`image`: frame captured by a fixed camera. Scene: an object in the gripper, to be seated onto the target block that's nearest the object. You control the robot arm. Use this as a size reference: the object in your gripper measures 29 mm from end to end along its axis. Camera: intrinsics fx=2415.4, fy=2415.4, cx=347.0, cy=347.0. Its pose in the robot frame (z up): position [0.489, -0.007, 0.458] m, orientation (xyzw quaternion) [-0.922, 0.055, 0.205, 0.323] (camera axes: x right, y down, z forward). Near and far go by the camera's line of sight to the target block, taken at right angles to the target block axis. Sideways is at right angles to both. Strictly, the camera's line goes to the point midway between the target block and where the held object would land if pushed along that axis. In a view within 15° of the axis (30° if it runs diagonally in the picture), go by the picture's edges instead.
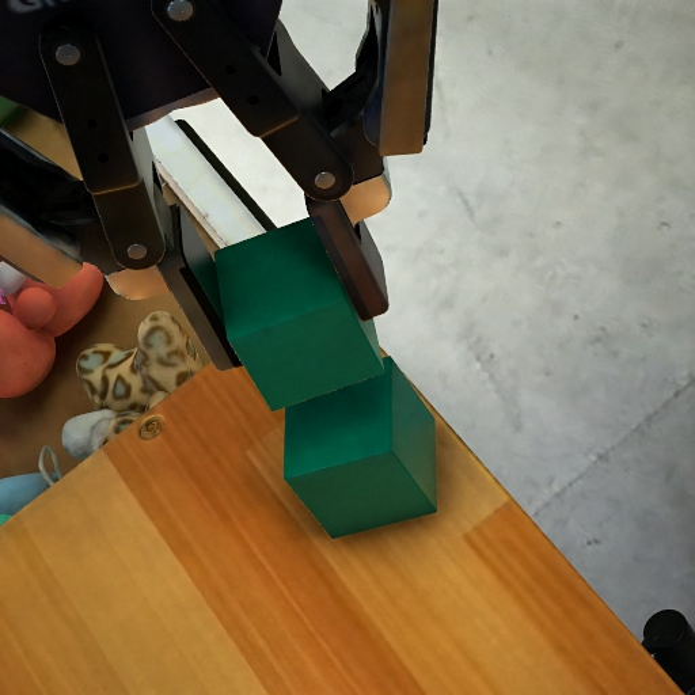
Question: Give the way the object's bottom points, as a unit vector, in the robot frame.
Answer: [-0.09, -0.01, -1.00]

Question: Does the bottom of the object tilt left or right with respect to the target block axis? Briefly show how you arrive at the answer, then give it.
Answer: Bottom at (319, 348)
20 mm back along its center line: (290, 297)
If it were straight, that would be at (283, 299)
The difference has a component of 7.1 px right
At about 4.27 px/mm, that's 7.1 / 4.27 = 1.7 mm
Its upper end leans asin(1.7 / 20) = 5° that way, so its bottom points left
Answer: left

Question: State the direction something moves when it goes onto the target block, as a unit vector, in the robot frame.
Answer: [0.00, 0.00, -1.00]

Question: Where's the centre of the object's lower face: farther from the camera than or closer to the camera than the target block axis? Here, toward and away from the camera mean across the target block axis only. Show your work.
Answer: Bottom at (319, 348), target block at (336, 416)
Gap along the axis ≈ 20.0 mm
Pushed straight on, it lands at (354, 395)
Its miss has a component of 6.3 px farther from the camera
Scale that way ≈ 2.94 px/mm
Offset = 6.3 / 2.94 = 2.1 mm
Answer: farther

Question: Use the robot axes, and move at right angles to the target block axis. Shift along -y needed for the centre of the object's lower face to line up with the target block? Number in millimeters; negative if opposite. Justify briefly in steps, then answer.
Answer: Move right ≈ -6.5 mm, along [0.86, 0.50, 0.00]
Move farther from the camera ≈ -2.2 mm, along [-0.50, 0.86, 0.00]
y: -6.5 × 0.5 + -2.2 × 0.86 = -5.1 mm
Answer: 5.1

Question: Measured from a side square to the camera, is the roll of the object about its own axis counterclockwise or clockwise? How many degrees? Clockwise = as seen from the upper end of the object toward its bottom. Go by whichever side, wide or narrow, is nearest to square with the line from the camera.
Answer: 14° clockwise

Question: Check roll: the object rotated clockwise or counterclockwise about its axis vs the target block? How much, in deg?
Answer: 9° counterclockwise

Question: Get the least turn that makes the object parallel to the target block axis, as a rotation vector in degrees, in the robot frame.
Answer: [1, -5, 0]
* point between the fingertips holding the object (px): (303, 317)
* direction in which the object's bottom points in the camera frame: [0.33, 0.60, 0.73]
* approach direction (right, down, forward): [0.41, 0.57, 0.71]
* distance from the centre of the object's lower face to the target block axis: 6.8 mm
